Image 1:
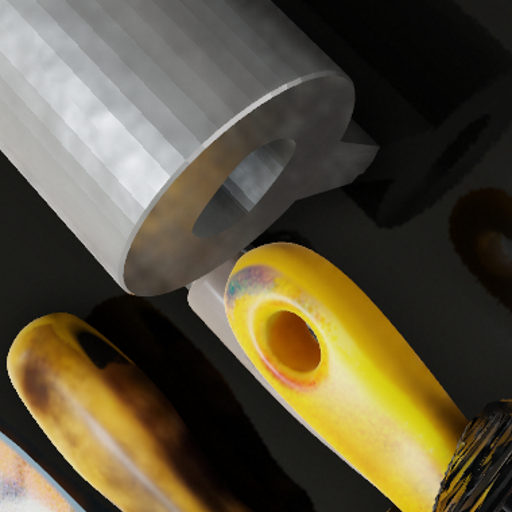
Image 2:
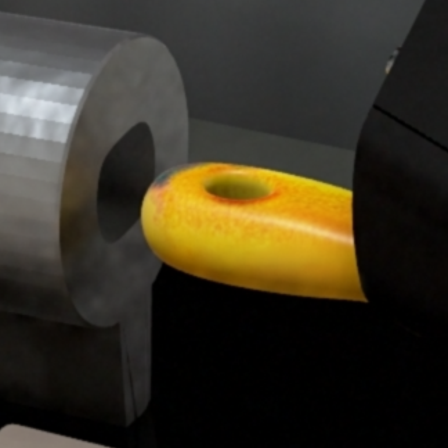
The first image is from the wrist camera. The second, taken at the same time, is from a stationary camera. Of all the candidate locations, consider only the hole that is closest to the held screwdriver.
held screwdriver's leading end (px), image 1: x=242, y=256
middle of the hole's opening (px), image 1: x=244, y=188
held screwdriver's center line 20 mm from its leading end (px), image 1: x=329, y=351
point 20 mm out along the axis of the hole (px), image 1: x=332, y=280
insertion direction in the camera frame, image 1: [-0.68, -0.67, 0.30]
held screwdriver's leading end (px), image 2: x=143, y=206
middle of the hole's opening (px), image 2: x=126, y=182
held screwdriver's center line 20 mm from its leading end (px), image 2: x=261, y=229
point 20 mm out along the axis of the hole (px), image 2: x=242, y=203
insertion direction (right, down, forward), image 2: [-0.88, -0.16, 0.44]
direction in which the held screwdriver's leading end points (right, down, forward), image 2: [-0.88, -0.17, 0.45]
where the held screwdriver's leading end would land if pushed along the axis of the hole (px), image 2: x=104, y=199
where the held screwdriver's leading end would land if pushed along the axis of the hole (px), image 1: x=213, y=225

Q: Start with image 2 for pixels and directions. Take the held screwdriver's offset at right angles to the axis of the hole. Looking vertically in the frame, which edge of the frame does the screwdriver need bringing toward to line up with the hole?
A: The top edge

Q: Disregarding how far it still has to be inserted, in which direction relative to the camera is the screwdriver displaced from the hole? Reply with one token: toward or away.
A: toward

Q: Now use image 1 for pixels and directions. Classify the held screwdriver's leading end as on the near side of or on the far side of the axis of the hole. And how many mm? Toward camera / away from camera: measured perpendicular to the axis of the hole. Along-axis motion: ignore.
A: 2.7 mm to the far side

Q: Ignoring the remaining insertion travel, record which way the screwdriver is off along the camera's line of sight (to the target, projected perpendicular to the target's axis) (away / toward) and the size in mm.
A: Away, 2.7 mm
